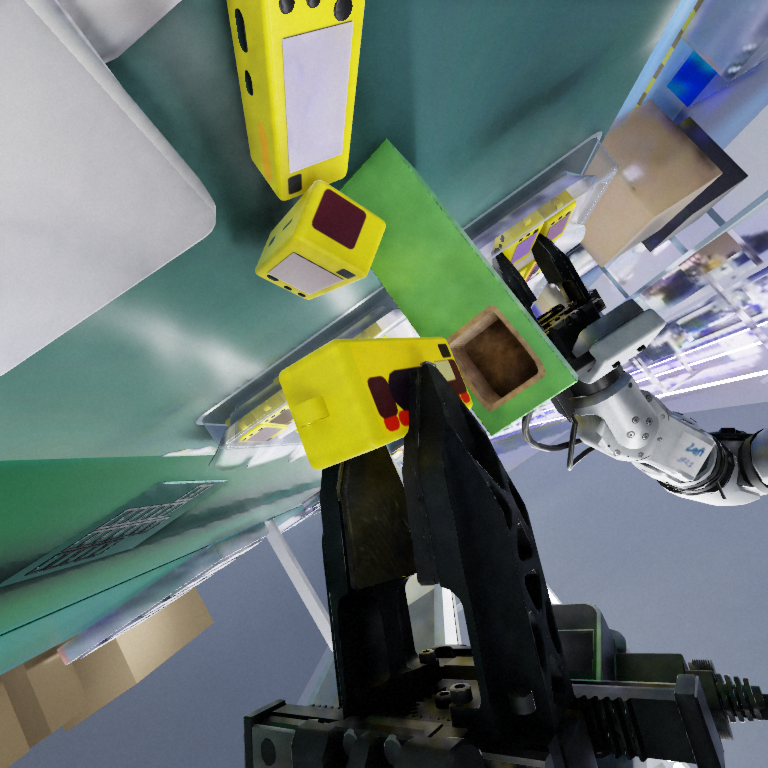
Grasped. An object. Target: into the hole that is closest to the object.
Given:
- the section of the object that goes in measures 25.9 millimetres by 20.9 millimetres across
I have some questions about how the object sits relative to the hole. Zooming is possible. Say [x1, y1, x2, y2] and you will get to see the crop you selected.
[260, 220, 630, 590]
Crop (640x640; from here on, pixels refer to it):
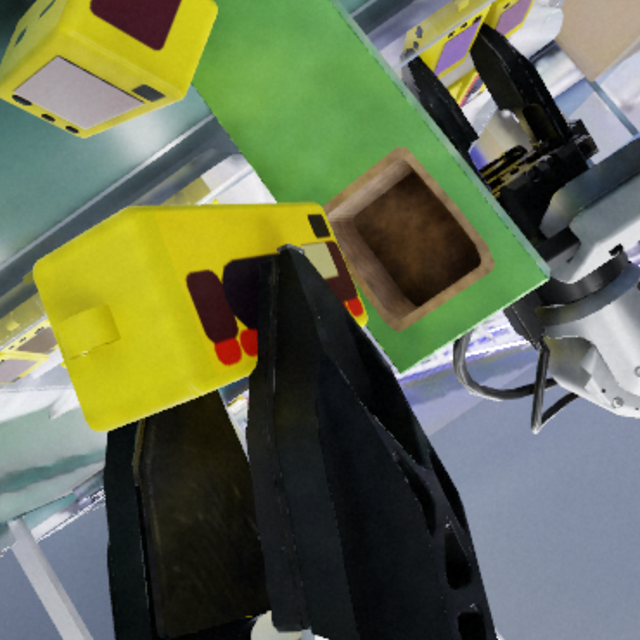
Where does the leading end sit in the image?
x=304, y=279
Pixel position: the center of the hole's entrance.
x=400, y=239
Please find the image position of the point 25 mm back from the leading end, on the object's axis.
x=241, y=293
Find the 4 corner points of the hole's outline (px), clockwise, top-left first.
x=320, y=220, x=405, y=153, x=487, y=260, x=395, y=323
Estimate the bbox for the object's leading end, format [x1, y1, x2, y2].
[242, 200, 373, 354]
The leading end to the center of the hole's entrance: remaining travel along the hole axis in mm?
Hard to tell when looking along the axis: probably 17 to 34 mm. A look from the side would settle it.
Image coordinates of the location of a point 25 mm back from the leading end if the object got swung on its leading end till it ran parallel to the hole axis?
x=258, y=290
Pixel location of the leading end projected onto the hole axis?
x=378, y=242
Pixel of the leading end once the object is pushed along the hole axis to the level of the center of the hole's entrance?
x=333, y=272
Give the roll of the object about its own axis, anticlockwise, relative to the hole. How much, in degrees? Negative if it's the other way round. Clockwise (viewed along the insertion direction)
-13
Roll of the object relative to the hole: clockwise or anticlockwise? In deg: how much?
13° clockwise
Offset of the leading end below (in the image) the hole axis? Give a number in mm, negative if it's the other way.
+7.6
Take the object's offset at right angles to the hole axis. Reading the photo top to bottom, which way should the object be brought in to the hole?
Toward the top
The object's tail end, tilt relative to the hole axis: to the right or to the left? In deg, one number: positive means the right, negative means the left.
-7
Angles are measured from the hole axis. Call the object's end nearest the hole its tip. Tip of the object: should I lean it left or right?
Left.
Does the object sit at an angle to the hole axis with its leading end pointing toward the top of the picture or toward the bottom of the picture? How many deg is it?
2° up
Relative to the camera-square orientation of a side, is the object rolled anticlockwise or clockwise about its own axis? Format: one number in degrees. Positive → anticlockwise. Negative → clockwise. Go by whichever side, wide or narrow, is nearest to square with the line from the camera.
+10
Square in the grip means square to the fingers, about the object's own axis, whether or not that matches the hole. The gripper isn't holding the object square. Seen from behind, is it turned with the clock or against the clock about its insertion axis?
It's turned against the clock.
